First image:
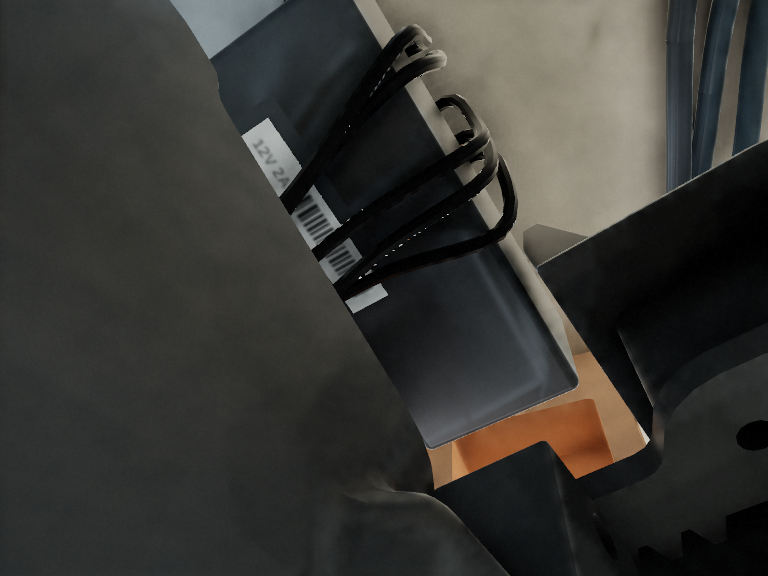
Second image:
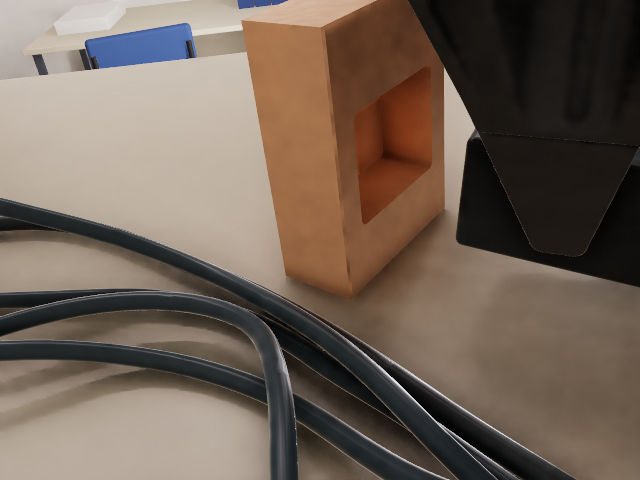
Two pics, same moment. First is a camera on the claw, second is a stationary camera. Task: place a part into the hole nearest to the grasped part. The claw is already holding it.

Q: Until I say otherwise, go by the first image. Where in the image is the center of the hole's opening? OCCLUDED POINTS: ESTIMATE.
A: x=527, y=458

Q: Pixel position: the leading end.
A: x=499, y=385

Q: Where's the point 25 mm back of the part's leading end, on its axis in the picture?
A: x=445, y=301

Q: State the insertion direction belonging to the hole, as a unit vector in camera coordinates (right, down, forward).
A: [0.38, 0.82, 0.43]

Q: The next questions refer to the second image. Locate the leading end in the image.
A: x=478, y=160

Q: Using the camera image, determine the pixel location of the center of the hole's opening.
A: x=397, y=143

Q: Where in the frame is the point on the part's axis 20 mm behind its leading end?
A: x=558, y=175

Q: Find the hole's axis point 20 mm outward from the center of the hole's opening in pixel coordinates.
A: x=463, y=156

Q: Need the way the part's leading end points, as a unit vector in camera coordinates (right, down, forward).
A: [-0.90, -0.23, 0.36]

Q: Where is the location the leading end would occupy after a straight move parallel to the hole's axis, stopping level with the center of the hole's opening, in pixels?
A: x=396, y=144

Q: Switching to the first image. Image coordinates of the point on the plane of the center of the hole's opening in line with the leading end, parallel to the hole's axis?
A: x=528, y=458

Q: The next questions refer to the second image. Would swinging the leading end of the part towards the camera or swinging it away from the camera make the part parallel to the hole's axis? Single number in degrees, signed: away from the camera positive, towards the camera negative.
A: 12

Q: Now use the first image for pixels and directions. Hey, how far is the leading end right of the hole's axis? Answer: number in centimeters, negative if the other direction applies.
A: 0.0
